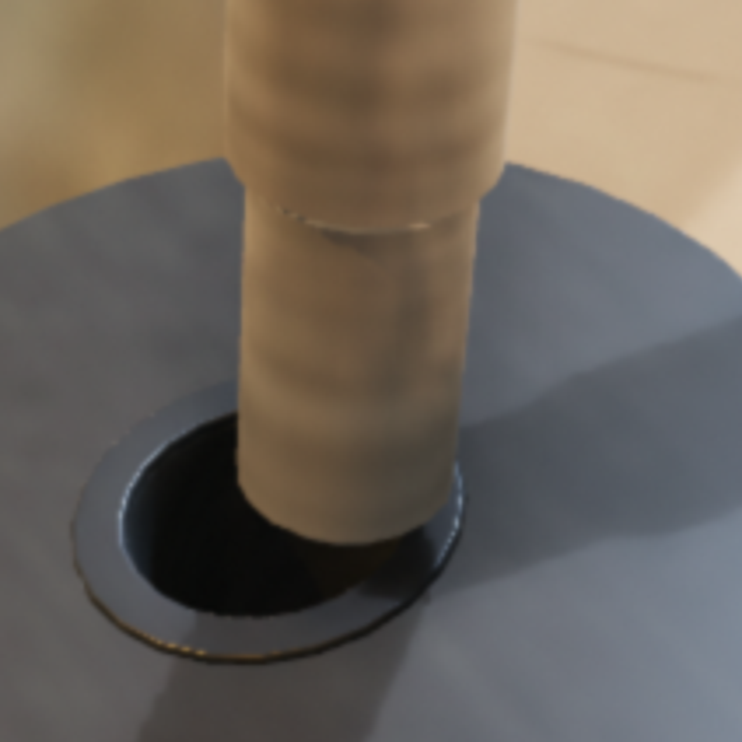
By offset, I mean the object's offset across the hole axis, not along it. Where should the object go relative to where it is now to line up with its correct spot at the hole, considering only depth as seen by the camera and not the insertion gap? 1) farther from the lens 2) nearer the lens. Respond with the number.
1
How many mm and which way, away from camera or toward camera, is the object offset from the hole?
2.8 mm toward the camera.
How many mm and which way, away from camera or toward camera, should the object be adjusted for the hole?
2.8 mm away from the camera.
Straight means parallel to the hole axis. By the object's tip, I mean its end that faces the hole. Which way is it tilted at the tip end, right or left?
left
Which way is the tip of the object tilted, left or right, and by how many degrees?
Left, 11 degrees
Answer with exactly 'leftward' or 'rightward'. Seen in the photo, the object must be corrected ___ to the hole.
leftward
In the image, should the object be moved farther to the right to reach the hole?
No
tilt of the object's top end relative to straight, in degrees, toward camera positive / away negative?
-3°
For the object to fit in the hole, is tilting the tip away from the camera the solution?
Yes
